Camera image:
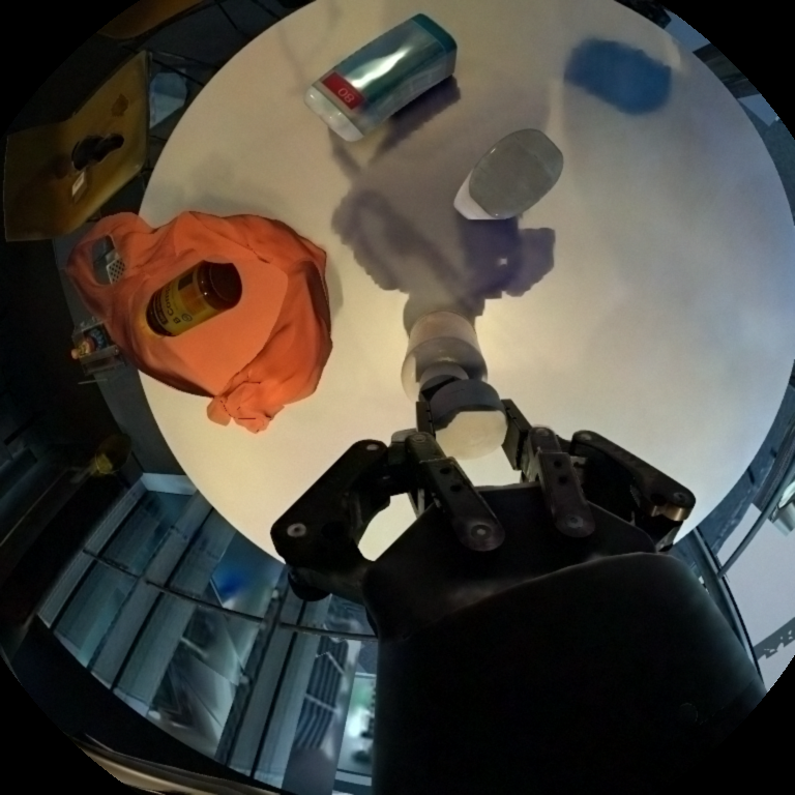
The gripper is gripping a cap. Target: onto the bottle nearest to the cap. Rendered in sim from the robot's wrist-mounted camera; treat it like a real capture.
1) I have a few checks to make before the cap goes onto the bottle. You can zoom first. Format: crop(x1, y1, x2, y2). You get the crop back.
crop(390, 330, 550, 490)
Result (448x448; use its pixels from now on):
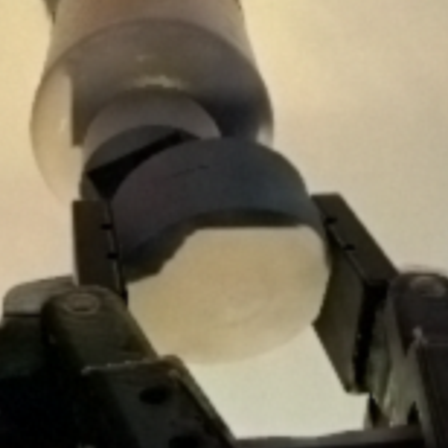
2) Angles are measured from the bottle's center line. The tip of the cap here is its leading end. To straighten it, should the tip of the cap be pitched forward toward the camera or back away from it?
The tip should be pitched back away from the camera.
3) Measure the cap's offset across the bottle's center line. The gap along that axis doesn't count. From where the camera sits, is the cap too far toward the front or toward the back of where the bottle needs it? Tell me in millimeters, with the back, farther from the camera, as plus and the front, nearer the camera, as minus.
-4.5 mm
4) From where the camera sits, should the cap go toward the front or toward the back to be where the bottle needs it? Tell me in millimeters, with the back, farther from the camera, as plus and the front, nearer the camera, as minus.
+4.5 mm
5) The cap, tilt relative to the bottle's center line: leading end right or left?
left
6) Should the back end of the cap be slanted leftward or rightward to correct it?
It should be slanted leftward.
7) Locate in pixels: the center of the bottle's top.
(154, 192)
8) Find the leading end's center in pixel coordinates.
(209, 219)
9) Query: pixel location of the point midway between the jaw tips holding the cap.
(205, 243)
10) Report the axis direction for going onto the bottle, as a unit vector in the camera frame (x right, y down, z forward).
[0.11, -0.51, 0.85]
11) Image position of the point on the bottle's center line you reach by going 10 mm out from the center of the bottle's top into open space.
(154, 218)
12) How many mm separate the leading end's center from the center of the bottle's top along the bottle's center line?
19.0 mm
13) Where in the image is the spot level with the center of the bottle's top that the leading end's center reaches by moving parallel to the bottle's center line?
(203, 169)
